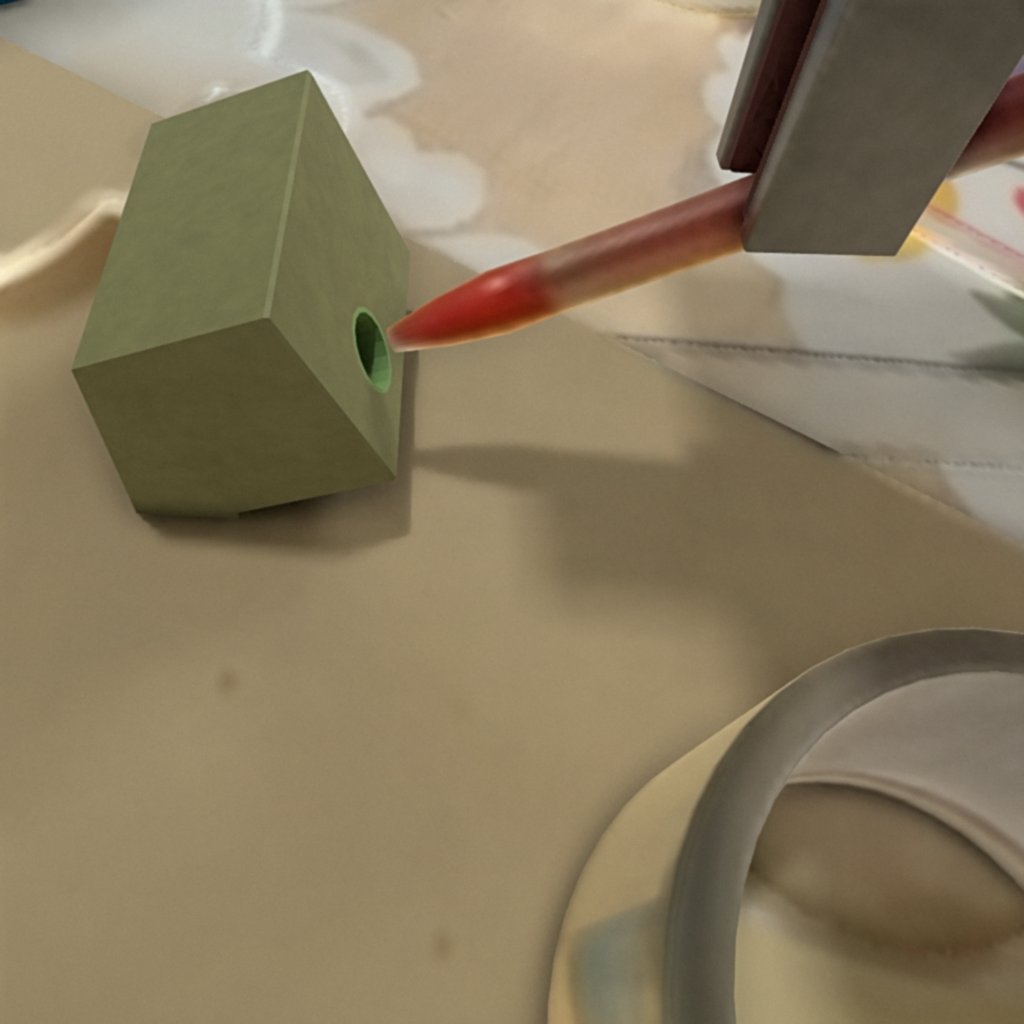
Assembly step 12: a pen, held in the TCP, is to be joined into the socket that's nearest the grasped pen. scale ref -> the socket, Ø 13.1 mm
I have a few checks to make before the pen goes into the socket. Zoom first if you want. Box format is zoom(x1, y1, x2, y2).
zoom(310, 170, 650, 510)
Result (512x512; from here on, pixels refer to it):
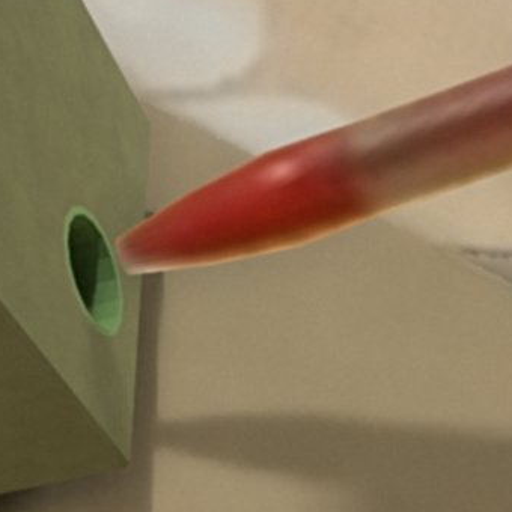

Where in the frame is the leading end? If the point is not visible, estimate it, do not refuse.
(124, 256)

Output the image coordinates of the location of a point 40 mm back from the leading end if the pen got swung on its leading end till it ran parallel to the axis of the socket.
(472, 169)

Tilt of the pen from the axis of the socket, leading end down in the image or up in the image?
down

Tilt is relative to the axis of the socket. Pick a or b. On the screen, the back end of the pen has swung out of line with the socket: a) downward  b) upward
b

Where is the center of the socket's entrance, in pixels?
(94, 271)

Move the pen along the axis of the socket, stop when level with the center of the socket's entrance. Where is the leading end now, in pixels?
(90, 264)

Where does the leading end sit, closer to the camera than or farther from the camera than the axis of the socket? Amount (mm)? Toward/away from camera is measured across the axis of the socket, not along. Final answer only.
closer, 1 mm

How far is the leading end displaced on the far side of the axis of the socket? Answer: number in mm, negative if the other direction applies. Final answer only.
-1

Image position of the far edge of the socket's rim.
(114, 266)

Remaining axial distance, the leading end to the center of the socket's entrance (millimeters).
4 mm

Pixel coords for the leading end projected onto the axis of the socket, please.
(128, 262)

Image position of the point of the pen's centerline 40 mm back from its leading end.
(462, 134)

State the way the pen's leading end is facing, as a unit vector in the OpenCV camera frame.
[-0.92, 0.25, 0.31]

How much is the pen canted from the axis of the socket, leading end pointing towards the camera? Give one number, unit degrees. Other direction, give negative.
-2

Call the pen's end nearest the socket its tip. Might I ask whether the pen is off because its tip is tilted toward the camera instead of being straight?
No
